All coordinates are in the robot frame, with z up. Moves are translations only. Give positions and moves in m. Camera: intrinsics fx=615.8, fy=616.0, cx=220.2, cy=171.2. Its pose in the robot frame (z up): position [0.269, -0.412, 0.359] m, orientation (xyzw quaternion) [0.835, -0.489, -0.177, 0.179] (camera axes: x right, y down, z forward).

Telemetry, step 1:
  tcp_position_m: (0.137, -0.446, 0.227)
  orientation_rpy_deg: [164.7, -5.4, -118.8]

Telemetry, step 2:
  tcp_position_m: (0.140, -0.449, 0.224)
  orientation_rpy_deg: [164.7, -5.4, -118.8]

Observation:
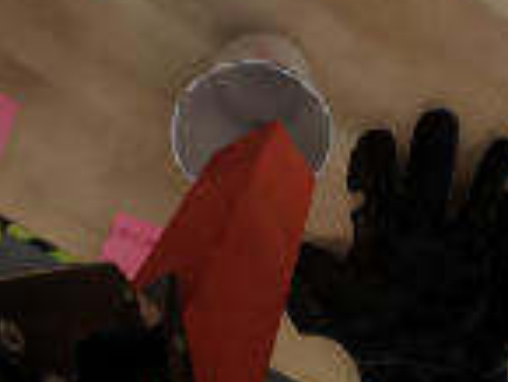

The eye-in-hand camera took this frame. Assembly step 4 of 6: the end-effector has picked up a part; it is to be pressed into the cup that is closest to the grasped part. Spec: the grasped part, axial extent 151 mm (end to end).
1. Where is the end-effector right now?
(0.140, -0.449, 0.224)
